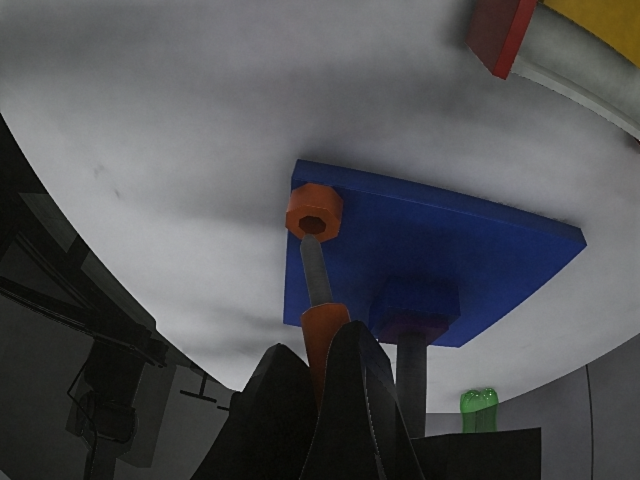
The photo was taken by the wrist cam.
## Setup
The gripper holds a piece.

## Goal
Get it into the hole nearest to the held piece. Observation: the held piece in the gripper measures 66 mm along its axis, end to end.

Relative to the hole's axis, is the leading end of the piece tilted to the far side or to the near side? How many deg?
3° to the near side
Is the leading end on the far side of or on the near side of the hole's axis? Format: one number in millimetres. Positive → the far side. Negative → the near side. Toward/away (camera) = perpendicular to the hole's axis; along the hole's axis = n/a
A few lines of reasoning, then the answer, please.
Leading end at (308, 236), hole at (312, 225)
Gap along the axis ≈ 7.5 mm
Pushed straight in, it lands at (311, 220)
Its miss has a component of 5.0 px to the near side
Scale that way ≈ 1.77 px/mm
Offset = 5.0 / 1.77 = 2.8 mm
Answer: -2.8
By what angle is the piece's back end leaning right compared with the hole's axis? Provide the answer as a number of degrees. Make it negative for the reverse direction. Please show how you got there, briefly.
Leading end at (308, 236)
30 mm back along its center line: (325, 318)
If it were straight, that would be at (292, 315)
The difference has a component of 33.4 px right
At about 3.36 px/mm, that's 33.4 / 3.36 = 9.9 mm
Its back end leans asin(9.9 / 30) = 19° that way, so its leading end points left
Answer: 19
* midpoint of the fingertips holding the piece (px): (332, 361)
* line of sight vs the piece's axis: 57°
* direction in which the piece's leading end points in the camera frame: [-0.19, -0.83, 0.52]
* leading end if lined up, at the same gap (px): (309, 241)
